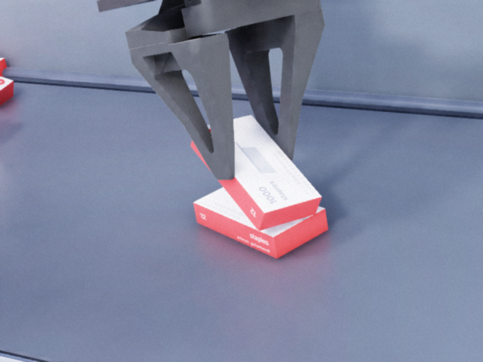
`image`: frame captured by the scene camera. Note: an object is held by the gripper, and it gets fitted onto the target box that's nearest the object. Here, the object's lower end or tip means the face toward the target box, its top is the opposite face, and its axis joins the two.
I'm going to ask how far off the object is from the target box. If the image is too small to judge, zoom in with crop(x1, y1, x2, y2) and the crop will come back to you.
crop(160, 70, 380, 290)
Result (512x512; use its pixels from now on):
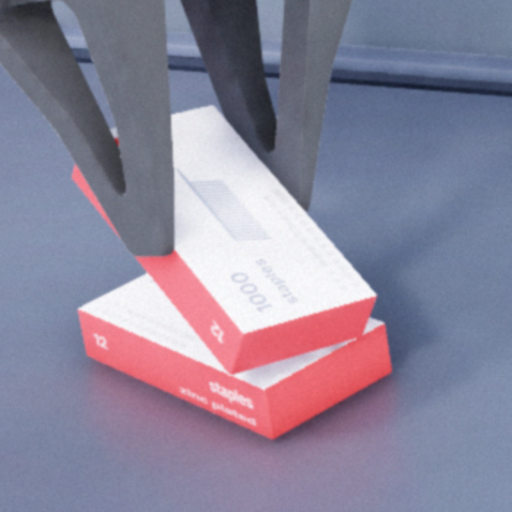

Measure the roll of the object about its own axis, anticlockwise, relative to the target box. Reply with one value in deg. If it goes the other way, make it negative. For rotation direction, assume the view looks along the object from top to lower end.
-6.3

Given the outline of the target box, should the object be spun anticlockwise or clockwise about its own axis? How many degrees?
anticlockwise, 6.3 deg

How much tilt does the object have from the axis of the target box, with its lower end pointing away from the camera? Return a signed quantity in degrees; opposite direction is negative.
17.3

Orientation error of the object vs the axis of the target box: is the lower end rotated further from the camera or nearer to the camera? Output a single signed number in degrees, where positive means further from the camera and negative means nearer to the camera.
17.3

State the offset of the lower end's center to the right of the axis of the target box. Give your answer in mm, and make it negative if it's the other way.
-0.6

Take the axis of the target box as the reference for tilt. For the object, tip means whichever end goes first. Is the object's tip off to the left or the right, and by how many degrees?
The left, 20.2°

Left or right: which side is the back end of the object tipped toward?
Right

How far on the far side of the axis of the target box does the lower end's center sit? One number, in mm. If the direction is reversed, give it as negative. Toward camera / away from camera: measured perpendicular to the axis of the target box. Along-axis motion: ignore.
-4.4

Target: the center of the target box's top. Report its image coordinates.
(227, 314)

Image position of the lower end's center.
(214, 256)

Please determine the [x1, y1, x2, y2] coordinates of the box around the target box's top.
[74, 245, 388, 391]

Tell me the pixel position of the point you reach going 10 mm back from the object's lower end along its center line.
(224, 223)

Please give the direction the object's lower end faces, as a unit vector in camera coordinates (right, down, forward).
[-0.22, 0.73, 0.65]

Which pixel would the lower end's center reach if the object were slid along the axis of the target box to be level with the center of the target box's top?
(226, 323)
